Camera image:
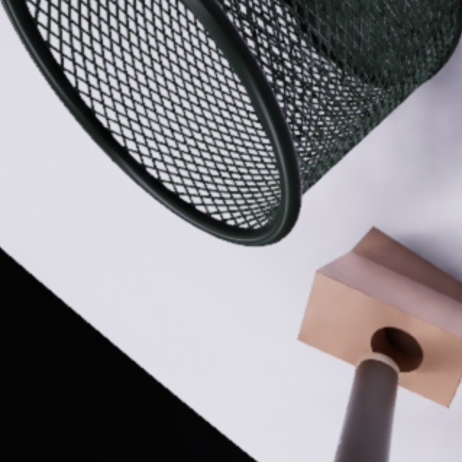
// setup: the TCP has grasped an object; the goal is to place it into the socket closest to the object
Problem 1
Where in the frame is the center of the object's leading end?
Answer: [379, 366]
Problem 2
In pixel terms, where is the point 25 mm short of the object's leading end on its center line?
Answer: [374, 393]
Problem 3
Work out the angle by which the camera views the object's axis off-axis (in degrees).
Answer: 26 degrees
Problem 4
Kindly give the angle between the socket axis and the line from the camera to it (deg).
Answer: 25 degrees
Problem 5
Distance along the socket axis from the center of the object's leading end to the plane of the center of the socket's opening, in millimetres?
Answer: 13 mm
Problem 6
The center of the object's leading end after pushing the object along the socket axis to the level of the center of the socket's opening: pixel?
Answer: [387, 355]
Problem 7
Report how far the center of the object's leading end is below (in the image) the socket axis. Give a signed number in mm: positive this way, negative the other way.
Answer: 3
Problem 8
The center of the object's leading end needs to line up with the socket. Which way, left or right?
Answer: right
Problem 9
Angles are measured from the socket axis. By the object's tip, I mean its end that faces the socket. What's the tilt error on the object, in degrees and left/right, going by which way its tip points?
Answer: 12° left
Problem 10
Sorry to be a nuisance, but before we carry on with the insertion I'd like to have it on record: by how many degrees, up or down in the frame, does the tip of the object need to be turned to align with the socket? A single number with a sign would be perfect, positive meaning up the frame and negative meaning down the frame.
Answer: -5°
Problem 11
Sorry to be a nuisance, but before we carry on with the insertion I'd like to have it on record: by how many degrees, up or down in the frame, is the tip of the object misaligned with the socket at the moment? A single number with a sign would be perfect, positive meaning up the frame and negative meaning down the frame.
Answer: +5°
